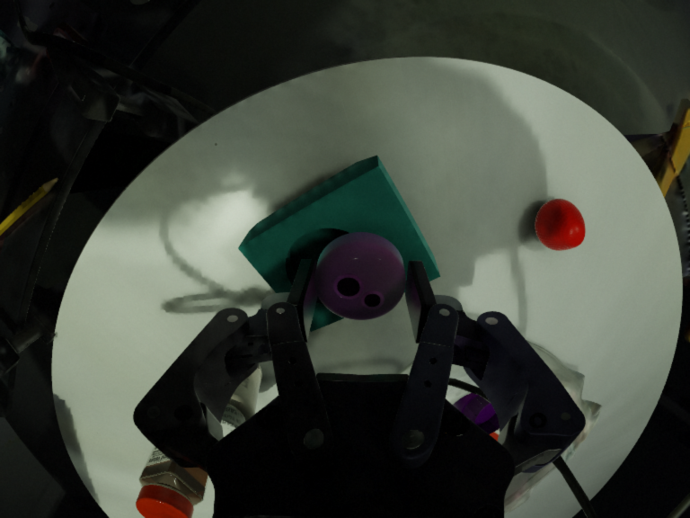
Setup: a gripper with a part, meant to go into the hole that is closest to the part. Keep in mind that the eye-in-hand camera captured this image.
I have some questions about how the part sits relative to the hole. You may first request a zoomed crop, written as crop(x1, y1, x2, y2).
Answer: crop(210, 100, 510, 400)
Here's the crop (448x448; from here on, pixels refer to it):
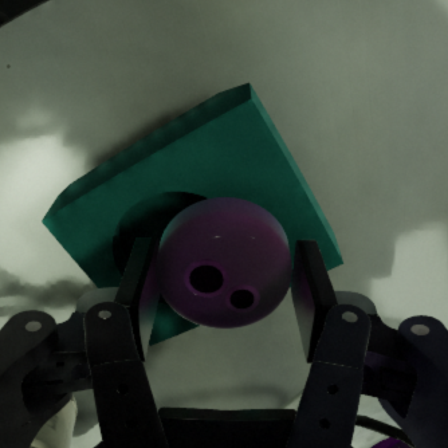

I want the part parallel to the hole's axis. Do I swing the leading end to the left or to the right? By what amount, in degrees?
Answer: right, 1°

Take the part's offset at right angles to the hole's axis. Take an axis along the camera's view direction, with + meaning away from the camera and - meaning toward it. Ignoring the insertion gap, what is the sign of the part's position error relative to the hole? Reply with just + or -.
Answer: -

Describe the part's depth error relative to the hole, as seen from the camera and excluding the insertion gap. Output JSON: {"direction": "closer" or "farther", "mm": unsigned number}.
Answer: {"direction": "closer", "mm": 7.8}

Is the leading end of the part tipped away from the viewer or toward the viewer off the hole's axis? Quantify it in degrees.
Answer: away, 1°

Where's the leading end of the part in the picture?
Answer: x=223, y=254

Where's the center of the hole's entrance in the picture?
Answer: x=178, y=253

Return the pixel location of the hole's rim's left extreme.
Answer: x=110, y=245

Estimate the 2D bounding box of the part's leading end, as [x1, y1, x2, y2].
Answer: [159, 195, 288, 305]

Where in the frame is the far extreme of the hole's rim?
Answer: x=174, y=305

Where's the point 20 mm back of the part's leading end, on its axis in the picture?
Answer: x=222, y=289

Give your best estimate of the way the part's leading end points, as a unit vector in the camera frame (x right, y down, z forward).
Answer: [0.05, -0.52, 0.85]

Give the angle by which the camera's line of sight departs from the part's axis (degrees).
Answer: 33°

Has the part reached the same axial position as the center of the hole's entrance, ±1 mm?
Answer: no

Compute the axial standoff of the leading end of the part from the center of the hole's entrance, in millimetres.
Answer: 9.1 mm

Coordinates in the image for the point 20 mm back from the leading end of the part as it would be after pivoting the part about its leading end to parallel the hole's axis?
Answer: x=222, y=290

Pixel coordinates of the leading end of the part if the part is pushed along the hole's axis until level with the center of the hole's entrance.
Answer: x=224, y=240

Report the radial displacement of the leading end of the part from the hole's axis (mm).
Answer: 17.9 mm
